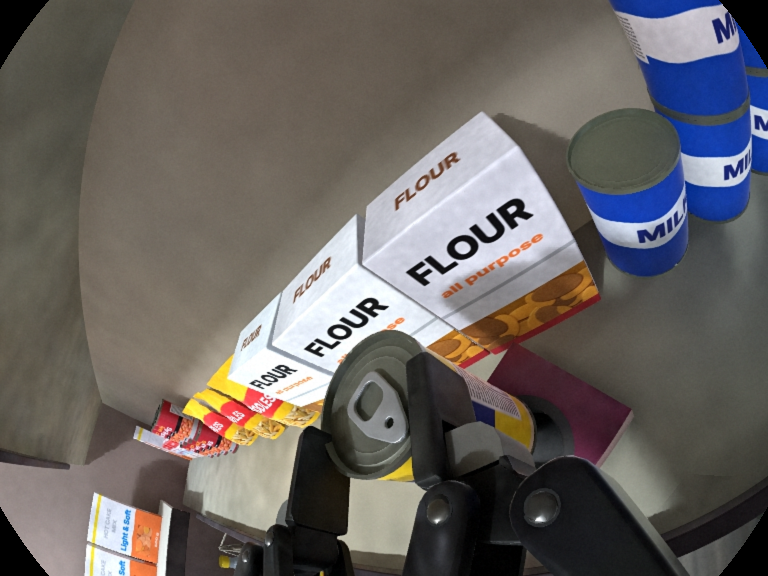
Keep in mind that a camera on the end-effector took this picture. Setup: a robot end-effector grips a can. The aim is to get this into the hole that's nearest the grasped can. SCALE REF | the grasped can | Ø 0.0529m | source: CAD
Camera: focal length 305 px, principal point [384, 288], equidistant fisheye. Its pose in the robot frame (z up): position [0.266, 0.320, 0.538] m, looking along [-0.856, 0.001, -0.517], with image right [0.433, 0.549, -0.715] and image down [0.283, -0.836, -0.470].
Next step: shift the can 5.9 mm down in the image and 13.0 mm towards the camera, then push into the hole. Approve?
Yes. It's already straight, so go ahead.

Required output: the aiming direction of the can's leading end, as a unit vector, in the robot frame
[-0.01, -0.02, -1.00]

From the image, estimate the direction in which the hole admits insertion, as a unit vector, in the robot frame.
[0.00, 0.00, -1.00]

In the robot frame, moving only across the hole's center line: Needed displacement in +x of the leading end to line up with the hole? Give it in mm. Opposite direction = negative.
14.3

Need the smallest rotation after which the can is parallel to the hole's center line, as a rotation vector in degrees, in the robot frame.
[1, 0, 0]

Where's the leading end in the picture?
[491, 438]

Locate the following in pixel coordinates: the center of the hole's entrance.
[515, 453]

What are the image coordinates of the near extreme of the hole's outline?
[561, 460]

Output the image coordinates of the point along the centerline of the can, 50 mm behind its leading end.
[439, 424]

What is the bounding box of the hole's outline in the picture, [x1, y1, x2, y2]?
[473, 406, 562, 500]

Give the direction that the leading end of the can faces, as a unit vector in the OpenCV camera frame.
[0.70, 0.48, 0.52]

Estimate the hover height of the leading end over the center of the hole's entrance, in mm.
7.2 mm

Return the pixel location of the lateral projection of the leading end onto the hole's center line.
[510, 452]

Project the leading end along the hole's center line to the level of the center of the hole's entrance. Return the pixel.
[497, 439]

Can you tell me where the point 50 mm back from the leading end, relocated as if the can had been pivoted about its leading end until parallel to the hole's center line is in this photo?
[438, 425]
